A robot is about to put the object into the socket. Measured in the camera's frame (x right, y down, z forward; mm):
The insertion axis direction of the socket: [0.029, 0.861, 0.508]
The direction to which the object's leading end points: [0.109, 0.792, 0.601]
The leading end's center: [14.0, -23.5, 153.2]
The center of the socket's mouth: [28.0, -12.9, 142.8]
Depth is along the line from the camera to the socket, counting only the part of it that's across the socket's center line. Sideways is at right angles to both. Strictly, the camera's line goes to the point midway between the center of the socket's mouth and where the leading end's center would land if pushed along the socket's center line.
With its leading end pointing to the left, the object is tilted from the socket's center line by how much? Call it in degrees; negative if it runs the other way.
-4

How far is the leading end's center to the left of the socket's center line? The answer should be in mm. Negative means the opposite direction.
15.7

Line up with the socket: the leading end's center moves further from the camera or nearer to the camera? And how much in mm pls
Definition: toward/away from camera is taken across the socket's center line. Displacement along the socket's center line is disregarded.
12.3 mm nearer

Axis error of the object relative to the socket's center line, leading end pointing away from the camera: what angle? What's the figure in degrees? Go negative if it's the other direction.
7
